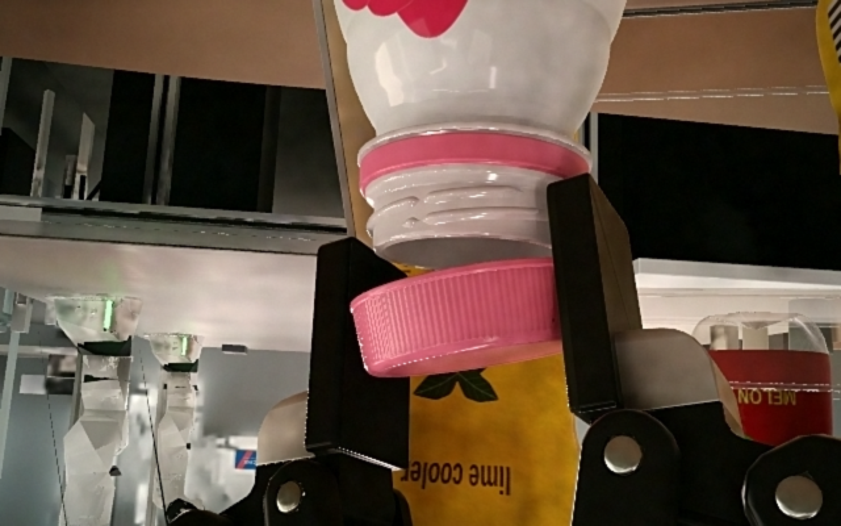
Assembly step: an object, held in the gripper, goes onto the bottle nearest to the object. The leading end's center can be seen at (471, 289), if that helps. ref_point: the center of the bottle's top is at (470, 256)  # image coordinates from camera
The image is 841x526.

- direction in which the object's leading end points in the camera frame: [-0.14, -0.97, 0.22]
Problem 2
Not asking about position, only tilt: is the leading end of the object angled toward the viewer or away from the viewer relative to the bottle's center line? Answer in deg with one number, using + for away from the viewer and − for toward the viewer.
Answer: 1
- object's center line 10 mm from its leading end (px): (481, 347)
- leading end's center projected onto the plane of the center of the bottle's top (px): (472, 251)
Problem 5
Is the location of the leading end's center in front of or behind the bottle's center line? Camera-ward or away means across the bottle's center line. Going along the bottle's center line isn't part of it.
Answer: in front
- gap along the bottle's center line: 6.5 mm
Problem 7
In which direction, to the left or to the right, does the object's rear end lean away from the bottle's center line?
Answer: right
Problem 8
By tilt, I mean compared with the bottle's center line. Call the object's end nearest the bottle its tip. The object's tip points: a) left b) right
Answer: a
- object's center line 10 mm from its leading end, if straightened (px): (469, 348)
